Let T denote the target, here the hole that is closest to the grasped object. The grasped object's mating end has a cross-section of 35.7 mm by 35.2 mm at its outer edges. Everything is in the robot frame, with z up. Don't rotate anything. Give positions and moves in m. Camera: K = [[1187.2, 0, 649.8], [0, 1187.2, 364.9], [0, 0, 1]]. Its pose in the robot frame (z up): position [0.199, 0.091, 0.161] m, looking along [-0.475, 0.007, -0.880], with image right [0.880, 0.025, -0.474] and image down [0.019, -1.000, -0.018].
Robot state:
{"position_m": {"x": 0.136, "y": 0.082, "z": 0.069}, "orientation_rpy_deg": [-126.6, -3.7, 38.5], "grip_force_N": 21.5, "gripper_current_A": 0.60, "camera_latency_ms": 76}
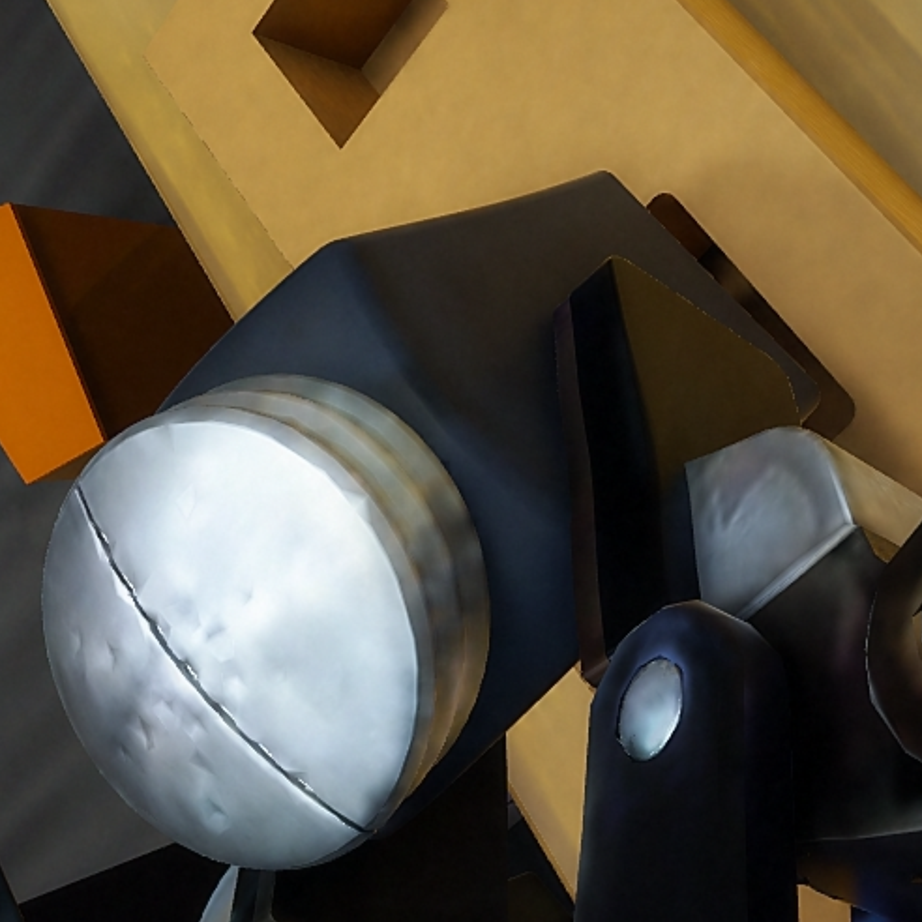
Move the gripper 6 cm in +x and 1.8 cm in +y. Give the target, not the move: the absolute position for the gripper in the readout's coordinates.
{"x": 0.196, "y": 0.100, "z": 0.069}
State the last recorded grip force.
21.5 N
